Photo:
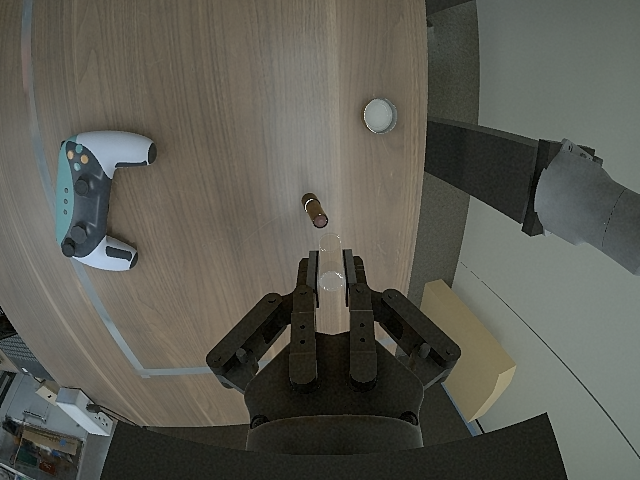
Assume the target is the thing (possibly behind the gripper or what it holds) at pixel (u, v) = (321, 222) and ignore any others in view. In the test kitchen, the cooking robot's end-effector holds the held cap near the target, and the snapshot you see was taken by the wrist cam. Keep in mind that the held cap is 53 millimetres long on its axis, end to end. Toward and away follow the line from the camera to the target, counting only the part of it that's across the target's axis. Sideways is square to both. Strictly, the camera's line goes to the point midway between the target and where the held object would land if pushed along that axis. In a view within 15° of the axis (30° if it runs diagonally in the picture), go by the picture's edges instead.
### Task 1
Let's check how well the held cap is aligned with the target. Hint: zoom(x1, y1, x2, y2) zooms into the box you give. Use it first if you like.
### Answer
zoom(280, 190, 380, 290)
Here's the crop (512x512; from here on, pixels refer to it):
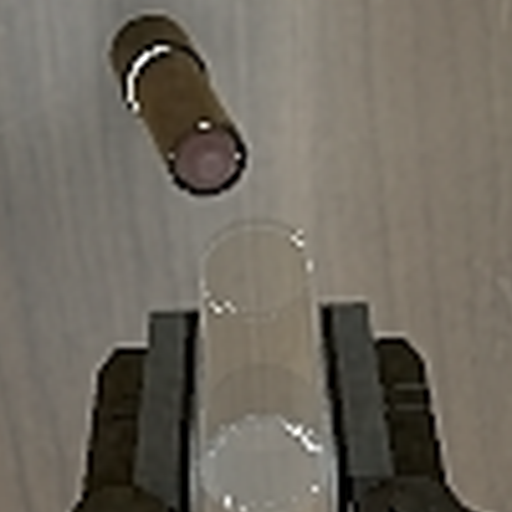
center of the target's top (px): (211, 167)
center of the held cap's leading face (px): (256, 264)
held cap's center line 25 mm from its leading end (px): (260, 352)
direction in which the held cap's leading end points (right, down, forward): [0.01, -0.50, 0.86]
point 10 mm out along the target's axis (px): (224, 190)
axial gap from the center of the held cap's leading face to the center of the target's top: 32.0 mm
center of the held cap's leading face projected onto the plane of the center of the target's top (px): (213, 182)
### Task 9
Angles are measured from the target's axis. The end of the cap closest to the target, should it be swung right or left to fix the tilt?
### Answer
It should be swung left.
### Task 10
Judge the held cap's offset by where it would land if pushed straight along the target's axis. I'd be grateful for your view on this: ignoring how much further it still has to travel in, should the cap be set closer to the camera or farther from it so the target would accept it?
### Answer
closer
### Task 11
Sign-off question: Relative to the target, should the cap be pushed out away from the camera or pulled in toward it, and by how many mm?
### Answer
In toward the camera, 2.8 mm
